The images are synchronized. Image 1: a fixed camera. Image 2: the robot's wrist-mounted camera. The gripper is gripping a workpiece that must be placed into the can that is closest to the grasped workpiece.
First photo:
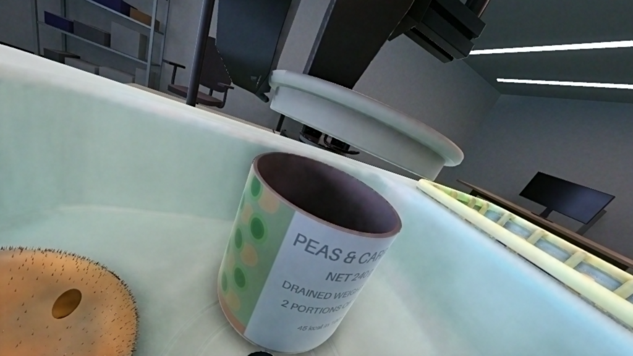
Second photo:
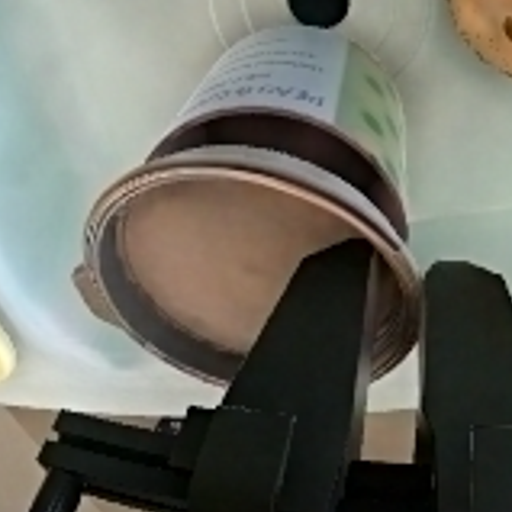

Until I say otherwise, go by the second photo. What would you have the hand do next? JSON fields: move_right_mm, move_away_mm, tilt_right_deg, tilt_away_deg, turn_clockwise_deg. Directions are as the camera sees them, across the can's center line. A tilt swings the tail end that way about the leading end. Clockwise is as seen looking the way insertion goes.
{"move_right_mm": -0.1, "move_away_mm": 5.6, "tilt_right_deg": 1, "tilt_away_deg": -6, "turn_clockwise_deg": 0}
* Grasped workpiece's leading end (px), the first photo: [348, 143]
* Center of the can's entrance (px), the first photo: [329, 184]
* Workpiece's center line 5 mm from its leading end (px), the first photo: [354, 130]
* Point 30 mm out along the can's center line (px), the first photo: [362, 113]
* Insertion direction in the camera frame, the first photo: [-0.38, 0.87, 0.32]
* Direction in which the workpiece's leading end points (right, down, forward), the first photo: [-0.40, 0.89, 0.22]
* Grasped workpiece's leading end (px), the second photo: [255, 269]
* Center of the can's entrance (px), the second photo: [266, 233]
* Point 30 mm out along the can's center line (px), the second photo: [237, 330]
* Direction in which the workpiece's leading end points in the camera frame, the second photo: [0.16, -0.55, 0.82]
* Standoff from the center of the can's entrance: 18.6 mm
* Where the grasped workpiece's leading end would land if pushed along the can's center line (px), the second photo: [272, 214]
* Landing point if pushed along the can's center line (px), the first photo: [327, 188]
